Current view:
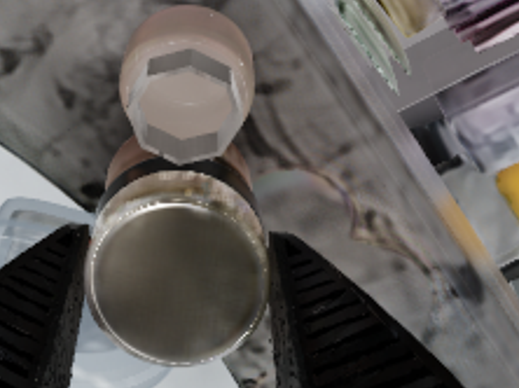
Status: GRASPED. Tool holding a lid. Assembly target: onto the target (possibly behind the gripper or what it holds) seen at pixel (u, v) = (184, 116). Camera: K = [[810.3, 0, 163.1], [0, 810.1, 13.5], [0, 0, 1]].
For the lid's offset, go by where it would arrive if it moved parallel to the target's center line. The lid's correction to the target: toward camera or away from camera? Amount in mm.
Toward camera, 1.6 mm.
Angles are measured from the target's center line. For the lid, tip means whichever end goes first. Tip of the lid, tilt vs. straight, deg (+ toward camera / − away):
-15°
